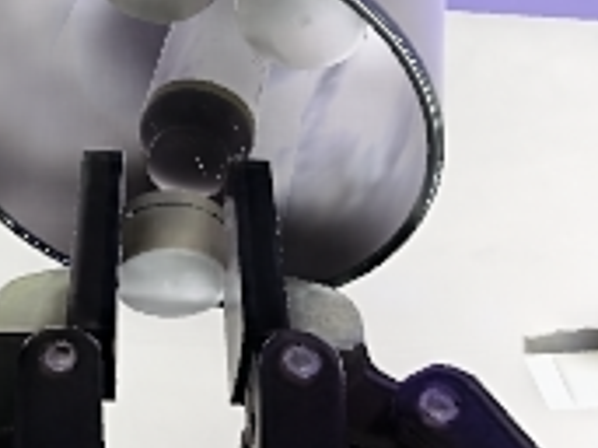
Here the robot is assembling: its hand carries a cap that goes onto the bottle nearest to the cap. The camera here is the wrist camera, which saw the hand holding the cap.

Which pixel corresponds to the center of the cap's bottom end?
[170, 226]
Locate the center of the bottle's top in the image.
[185, 171]
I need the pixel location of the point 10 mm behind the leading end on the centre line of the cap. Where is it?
[171, 270]
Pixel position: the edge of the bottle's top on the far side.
[178, 196]
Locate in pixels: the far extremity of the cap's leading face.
[161, 261]
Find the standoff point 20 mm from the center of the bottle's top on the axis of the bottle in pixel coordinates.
[164, 247]
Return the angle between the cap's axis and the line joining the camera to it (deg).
50.9
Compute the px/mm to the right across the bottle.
5.0
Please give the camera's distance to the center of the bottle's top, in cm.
18.7 cm
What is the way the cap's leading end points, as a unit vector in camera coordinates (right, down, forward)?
[0.00, -0.73, 0.69]
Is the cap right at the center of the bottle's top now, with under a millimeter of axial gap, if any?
no
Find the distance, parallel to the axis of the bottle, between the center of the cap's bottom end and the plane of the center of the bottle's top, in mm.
16 mm
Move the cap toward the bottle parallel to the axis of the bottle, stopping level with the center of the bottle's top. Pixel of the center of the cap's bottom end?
[187, 165]
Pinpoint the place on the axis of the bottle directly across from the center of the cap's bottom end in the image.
[169, 231]
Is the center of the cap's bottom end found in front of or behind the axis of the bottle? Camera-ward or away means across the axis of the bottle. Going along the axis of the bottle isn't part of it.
in front
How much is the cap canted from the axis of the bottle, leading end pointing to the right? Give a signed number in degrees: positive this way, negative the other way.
-12.2
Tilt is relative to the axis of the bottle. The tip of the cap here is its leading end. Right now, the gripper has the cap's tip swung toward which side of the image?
Left
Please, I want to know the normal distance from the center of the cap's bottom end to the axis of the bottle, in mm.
2
